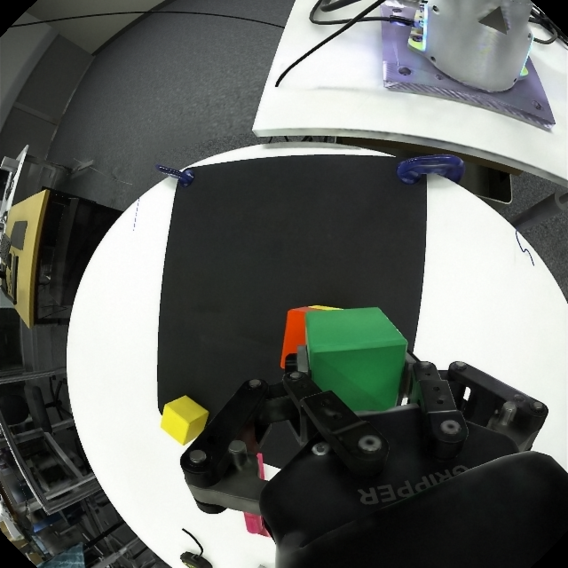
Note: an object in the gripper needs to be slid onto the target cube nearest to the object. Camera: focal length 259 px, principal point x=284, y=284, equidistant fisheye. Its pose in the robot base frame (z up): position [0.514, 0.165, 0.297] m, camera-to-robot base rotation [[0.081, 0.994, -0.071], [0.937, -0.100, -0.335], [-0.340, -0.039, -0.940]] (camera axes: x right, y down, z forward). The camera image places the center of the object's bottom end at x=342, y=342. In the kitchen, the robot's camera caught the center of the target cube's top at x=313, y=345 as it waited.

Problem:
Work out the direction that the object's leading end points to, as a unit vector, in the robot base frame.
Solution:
[-0.33, -0.28, -0.90]
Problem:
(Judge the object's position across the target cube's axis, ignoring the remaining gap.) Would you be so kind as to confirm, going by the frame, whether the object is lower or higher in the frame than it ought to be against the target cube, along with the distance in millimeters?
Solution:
Higher, 7.4 mm
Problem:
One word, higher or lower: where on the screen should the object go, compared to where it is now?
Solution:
lower
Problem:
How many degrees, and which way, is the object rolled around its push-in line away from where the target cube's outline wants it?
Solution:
8° counterclockwise.
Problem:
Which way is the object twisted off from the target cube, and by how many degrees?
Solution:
Counterclockwise, 8°
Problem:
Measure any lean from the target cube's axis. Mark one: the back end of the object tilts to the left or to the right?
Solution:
right
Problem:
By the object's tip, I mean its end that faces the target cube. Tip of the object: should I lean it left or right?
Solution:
Right.
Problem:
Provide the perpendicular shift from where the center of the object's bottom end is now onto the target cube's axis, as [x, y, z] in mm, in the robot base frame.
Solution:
[5.2, -25.6, 0.0]
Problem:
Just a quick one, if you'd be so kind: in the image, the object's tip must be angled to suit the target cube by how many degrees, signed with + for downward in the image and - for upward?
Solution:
+18°
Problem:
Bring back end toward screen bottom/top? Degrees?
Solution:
Toward screen top, 18°
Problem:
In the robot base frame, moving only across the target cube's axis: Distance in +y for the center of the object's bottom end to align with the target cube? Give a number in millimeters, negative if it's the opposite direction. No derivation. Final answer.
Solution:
-25.6
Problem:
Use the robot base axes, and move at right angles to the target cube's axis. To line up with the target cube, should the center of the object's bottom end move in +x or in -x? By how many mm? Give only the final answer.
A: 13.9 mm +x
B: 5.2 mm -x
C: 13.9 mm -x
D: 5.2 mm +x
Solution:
D
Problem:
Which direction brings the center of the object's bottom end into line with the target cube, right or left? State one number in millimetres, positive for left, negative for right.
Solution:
25.1
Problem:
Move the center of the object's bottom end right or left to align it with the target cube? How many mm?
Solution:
left, 25.1 mm
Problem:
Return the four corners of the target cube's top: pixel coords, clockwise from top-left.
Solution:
x=287, y=310, x=348, y=320, x=338, y=380, x=280, y=367
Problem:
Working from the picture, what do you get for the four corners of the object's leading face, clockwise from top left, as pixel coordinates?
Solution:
x=305, y=310, x=379, y=306, x=373, y=368, x=306, y=373
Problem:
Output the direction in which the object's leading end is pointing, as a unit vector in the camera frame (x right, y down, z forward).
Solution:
[0.02, -0.27, 0.96]
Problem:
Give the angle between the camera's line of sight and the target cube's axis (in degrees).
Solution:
17°
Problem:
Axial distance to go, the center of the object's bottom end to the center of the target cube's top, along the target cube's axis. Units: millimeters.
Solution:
Unclear from this far: probably 2 to 23 mm. A closer look would settle it.
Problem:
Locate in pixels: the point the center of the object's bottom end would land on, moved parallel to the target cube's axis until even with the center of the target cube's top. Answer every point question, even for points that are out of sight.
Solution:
x=345, y=337
